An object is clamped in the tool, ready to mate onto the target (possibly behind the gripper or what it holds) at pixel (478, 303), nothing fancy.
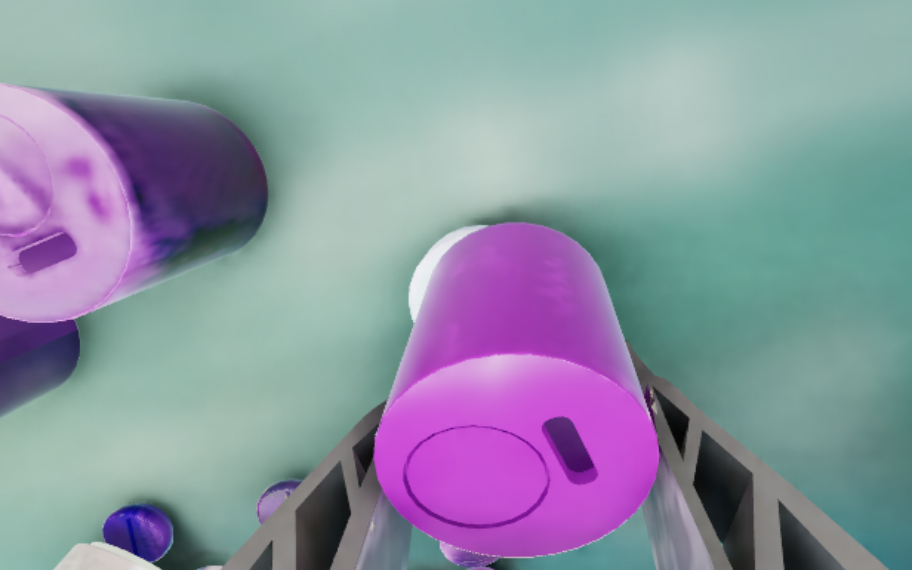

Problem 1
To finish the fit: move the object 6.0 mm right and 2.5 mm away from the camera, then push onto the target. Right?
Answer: Not yet. That move goes the wrong way. Swing the object's rear end 3 deg left and 11 deg towards the camera, pivoting on its leading end. Shift the object 6.0 mm left and 2.5 mm away from the camera. Then guide it straight on.
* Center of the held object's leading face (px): (516, 305)
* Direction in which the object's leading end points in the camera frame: [0.01, -0.43, 0.90]
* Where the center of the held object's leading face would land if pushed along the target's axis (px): (517, 295)
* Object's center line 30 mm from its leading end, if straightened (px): (509, 417)
